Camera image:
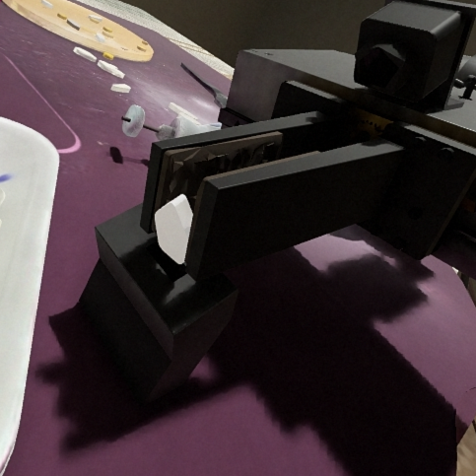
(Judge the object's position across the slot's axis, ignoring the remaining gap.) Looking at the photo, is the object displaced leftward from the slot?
No
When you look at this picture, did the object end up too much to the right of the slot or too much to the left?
right
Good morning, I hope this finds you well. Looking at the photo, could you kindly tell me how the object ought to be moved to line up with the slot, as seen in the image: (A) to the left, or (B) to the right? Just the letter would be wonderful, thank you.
A
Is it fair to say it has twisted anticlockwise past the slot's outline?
Yes
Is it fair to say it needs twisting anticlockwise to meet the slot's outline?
No
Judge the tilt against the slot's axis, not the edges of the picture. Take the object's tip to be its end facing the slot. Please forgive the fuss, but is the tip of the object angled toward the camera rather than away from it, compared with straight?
Yes
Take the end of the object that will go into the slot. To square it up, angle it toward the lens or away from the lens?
Away from the lens
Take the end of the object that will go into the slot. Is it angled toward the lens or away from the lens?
Toward the lens
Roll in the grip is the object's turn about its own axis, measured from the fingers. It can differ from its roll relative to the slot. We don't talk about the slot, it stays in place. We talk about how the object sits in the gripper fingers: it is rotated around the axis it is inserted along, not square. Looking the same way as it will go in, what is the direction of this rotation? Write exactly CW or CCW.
CCW
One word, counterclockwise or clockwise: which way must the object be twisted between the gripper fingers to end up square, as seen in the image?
clockwise
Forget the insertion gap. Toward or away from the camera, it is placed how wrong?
Too much toward the camera
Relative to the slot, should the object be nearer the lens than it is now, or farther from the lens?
Farther
